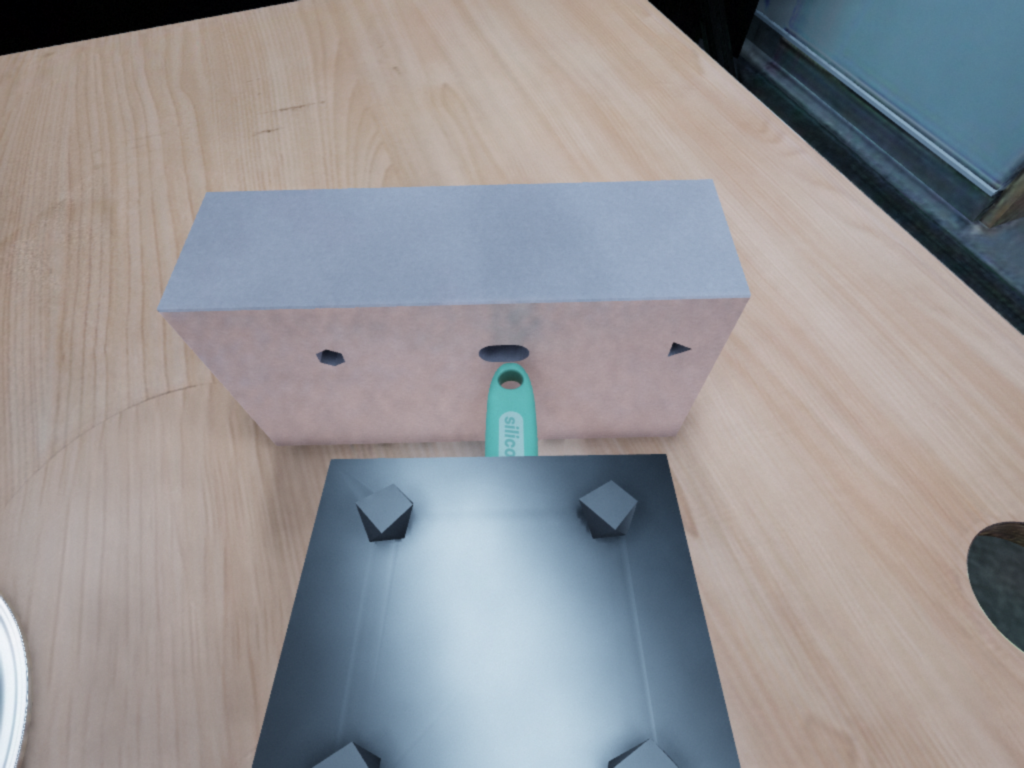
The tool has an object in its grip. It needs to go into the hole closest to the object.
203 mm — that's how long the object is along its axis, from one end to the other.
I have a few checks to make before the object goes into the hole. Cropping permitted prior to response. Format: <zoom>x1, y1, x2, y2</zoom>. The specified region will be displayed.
<zoom>410, 310, 580, 480</zoom>
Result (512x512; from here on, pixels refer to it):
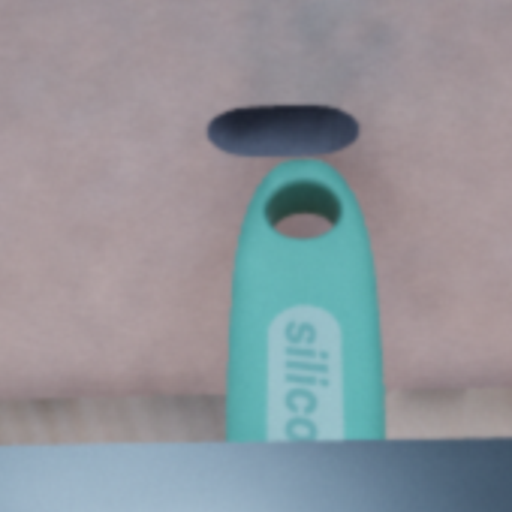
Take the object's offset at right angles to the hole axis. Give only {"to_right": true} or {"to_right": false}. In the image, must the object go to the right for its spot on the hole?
{"to_right": false}
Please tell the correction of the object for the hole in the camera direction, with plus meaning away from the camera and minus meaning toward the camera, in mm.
-2.7 mm
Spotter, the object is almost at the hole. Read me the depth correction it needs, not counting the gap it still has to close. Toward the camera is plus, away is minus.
+2.7 mm
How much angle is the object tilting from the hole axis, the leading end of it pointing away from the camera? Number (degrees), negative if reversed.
6
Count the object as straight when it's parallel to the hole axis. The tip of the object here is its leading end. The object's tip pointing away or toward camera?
away
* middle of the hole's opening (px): (283, 131)
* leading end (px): (303, 166)
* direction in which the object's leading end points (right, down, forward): [-0.01, -0.79, 0.61]
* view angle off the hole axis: 55 deg
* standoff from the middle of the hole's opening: 0.0026 m
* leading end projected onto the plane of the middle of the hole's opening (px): (302, 145)
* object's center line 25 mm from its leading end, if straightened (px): (307, 380)
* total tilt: 6 deg
